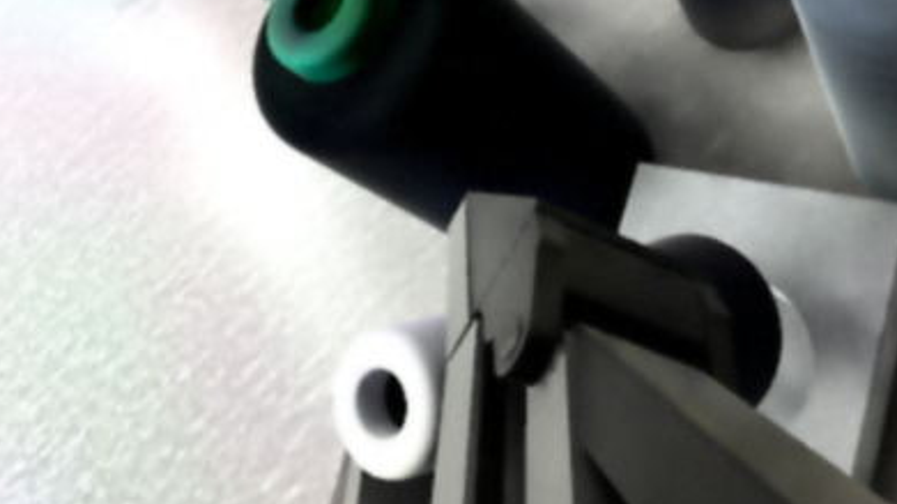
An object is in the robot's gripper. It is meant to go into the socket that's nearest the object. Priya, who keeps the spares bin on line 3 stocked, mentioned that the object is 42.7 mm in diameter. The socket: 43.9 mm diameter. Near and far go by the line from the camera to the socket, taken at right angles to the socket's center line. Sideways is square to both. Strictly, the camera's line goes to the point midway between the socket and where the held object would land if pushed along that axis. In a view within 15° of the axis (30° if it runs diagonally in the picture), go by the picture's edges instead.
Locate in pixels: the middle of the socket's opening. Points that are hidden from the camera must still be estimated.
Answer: (722, 362)

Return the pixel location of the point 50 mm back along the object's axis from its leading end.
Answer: (561, 361)

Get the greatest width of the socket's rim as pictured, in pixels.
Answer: 184 px

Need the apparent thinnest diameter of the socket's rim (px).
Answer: 173 px

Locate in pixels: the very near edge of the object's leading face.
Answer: (777, 376)

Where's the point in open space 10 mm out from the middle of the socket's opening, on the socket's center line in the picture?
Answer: (709, 355)

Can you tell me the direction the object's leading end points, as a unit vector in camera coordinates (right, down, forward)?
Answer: [0.52, 0.05, 0.86]

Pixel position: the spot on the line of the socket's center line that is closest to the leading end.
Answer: (689, 344)

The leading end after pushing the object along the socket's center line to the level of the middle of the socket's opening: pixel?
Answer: (726, 349)

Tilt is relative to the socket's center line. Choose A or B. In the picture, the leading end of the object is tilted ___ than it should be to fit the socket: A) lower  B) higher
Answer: B

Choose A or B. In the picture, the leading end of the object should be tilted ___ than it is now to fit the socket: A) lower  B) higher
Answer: A

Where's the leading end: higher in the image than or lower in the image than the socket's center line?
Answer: Higher

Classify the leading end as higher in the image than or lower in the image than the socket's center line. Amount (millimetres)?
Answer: Higher, 3.1 mm

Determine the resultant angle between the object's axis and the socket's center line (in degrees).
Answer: 18°
